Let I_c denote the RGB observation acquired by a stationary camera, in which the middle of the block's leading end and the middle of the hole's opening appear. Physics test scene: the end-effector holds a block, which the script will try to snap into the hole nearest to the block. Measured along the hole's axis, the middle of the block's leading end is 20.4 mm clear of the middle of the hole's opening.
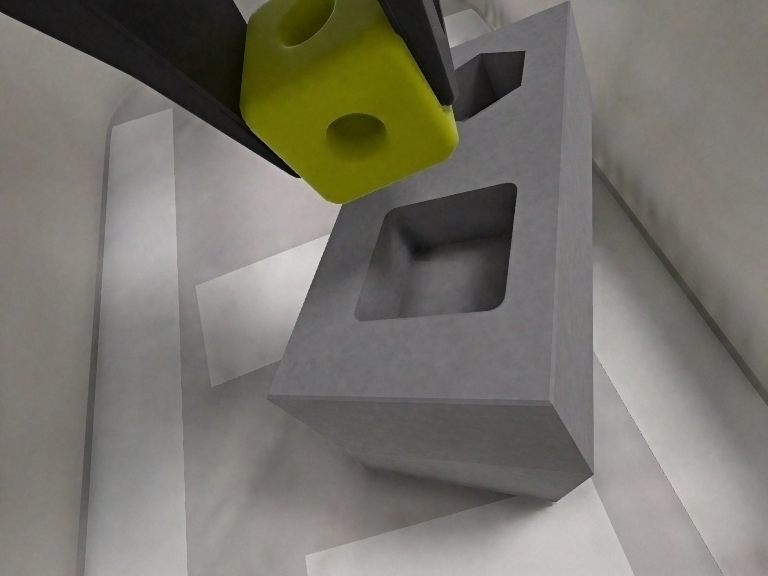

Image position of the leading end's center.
(389, 135)
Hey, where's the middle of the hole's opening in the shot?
(434, 250)
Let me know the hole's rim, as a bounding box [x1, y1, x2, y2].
[350, 179, 518, 322]
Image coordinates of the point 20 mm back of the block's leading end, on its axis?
(343, 71)
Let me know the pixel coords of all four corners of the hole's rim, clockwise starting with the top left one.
(386, 209), (518, 179), (503, 309), (350, 322)
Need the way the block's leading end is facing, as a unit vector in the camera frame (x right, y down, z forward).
[0.47, 0.39, 0.79]
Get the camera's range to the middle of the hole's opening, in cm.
11.2 cm
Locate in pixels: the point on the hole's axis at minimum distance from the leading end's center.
(394, 189)
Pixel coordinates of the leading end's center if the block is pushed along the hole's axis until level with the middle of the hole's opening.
(425, 195)
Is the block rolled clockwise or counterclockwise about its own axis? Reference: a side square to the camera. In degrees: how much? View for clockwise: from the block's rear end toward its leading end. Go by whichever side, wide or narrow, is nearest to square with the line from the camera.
20° clockwise
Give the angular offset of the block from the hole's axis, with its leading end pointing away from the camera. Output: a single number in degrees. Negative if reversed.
12
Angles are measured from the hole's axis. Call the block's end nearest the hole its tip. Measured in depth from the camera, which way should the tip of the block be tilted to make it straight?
Toward the camera
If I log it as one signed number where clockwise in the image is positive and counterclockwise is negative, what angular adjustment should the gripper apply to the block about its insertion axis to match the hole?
14°
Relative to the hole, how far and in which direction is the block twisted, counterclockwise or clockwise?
It's twisted 14° counterclockwise.
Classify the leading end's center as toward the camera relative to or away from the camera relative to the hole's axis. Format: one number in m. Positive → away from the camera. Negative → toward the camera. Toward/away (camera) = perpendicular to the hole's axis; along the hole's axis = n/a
0.0209
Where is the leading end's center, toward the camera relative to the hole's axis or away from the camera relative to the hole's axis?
away
